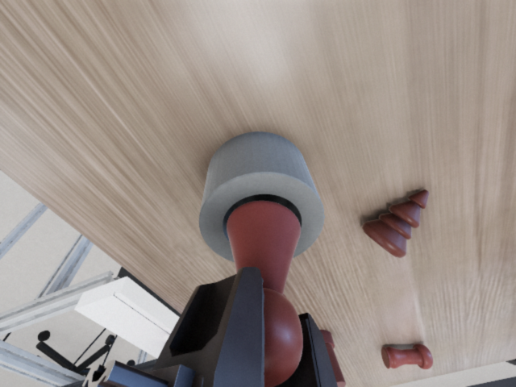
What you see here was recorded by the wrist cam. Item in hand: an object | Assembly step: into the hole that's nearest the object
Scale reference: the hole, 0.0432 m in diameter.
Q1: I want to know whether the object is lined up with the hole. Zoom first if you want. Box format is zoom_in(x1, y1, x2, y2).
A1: zoom_in(190, 160, 360, 330)
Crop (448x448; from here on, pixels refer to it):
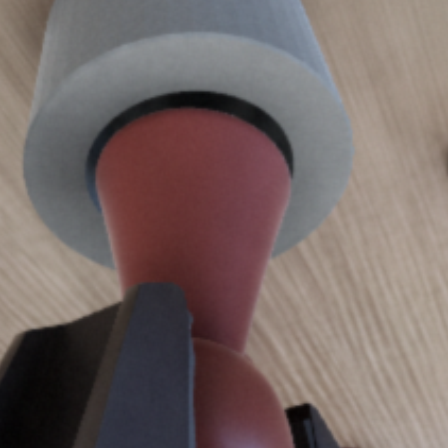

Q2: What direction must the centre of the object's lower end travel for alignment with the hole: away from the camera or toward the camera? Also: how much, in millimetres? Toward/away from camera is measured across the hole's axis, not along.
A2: away, 2.3 mm

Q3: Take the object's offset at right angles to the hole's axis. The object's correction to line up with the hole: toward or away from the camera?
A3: Away

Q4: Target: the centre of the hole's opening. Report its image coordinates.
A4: (189,175)

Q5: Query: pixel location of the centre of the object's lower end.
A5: (192,177)

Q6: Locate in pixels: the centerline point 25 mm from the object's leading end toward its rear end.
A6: (184,279)

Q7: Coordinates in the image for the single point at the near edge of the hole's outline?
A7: (181,91)

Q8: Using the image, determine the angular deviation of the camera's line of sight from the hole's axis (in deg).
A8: 43°

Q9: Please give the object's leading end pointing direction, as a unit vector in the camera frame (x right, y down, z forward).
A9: [0.07, -0.61, 0.79]

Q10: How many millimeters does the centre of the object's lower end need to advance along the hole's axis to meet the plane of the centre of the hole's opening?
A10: 3.2 mm

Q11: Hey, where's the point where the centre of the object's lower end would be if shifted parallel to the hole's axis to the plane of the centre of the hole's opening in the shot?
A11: (191,166)

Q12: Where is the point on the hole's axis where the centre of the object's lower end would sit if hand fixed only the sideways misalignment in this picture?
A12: (191,185)

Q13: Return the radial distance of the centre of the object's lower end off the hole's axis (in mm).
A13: 2.4 mm
